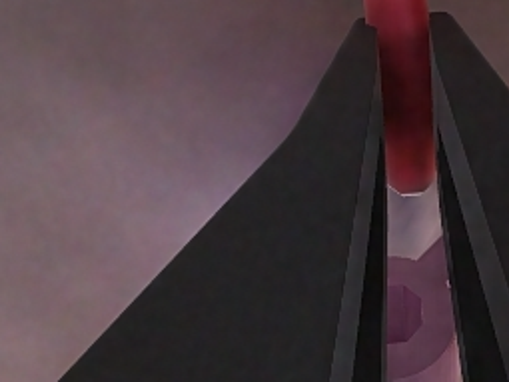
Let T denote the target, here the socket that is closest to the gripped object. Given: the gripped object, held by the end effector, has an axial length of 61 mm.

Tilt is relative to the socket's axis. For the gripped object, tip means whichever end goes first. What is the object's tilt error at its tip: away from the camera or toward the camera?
The tip is off by 2° away from the camera.

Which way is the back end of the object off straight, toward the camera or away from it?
Toward the camera, by 2°.

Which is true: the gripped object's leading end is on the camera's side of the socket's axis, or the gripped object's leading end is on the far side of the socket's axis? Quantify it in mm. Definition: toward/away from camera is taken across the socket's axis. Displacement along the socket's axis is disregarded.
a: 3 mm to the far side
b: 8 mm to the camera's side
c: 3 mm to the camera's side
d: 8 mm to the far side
c

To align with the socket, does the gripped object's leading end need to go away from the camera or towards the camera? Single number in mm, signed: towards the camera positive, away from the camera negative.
-3

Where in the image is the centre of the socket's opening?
(392, 313)

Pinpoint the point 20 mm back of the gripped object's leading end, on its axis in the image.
(404, 83)

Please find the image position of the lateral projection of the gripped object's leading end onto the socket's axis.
(383, 172)

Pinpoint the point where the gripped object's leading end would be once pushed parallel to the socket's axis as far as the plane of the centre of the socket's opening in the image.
(417, 329)

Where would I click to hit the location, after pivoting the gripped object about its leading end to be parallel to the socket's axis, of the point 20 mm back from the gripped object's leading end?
(406, 79)

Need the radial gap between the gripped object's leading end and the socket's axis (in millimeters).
5
